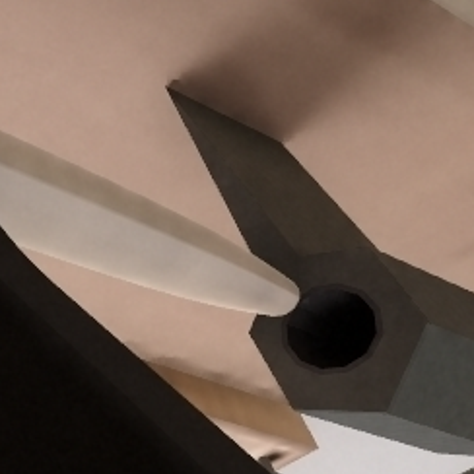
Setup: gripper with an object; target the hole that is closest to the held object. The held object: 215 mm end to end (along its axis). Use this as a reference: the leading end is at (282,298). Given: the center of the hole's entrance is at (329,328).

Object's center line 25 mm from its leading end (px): (186,261)
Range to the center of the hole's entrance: 15.2 cm
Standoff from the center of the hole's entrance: 2.9 mm
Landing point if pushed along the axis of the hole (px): (293,303)
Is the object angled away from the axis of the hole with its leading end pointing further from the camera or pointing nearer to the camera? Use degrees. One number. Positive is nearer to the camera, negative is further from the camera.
-3
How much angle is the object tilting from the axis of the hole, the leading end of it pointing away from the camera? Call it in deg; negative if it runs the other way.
3
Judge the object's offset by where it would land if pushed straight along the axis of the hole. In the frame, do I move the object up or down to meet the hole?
down
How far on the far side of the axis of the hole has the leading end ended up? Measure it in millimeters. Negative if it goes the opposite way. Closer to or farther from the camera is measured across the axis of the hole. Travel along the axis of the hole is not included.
7.0
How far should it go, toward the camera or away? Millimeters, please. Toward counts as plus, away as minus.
+7.0 mm
